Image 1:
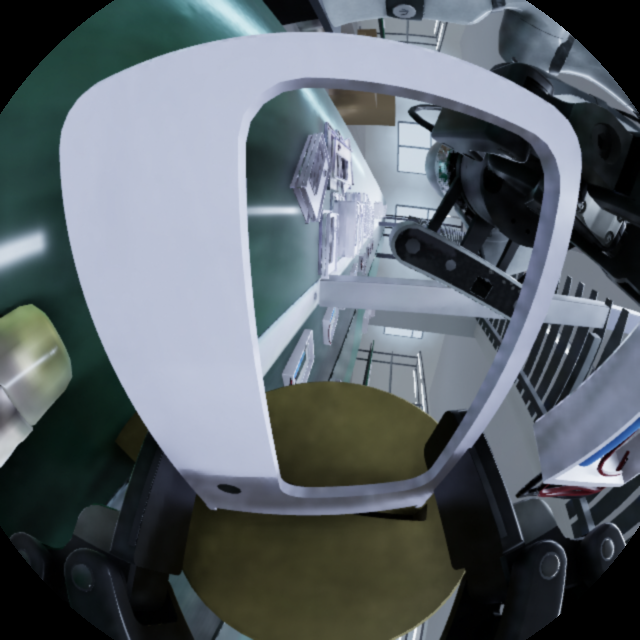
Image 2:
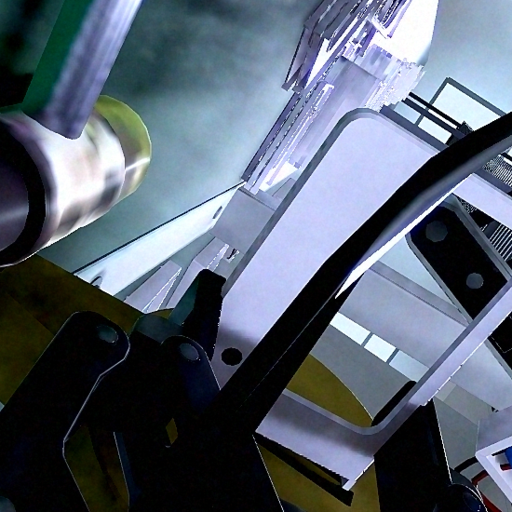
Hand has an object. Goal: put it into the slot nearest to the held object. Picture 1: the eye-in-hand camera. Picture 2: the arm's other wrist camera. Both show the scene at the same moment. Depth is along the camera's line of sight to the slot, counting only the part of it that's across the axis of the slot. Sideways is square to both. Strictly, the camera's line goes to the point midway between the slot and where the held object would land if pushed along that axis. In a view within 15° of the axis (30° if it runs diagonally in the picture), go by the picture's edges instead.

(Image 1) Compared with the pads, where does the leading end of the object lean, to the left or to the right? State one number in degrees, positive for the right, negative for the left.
0
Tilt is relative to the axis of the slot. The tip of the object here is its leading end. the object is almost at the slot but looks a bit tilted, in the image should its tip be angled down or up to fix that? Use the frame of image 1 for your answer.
its tip should be angled up.
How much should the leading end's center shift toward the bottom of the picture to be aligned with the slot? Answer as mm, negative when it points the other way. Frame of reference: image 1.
-4.4
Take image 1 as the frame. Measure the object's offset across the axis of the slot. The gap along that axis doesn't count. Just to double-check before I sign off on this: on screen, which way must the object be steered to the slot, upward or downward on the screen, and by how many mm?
Upward, 4.4 mm
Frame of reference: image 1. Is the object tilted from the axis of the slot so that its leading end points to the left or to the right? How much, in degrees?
Left, 3°
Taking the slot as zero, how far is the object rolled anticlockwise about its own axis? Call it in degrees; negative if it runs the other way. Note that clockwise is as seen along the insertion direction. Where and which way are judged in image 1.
+16
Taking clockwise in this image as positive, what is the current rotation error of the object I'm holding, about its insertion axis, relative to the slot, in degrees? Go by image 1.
-16°
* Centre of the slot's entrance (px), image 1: x=323, y=499
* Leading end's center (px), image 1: x=316, y=510
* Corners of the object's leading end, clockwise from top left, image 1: x=212, y=495, x=417, y=493, x=421, y=506, x=209, y=509
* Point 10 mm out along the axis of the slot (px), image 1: x=323, y=490
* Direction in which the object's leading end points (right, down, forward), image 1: [-0.03, 0.86, 0.51]
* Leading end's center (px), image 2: x=253, y=436
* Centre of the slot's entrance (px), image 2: x=257, y=434
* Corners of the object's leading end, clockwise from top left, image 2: x=156, y=380, x=346, y=478, x=348, y=490, x=153, y=391
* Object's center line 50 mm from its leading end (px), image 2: x=352, y=314
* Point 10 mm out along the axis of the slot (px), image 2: x=273, y=413
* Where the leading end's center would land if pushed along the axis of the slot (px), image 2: x=249, y=441
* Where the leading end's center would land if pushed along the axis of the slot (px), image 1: x=316, y=512
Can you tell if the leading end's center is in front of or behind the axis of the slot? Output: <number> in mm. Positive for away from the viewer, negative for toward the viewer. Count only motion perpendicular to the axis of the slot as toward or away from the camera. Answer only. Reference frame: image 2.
-4.9
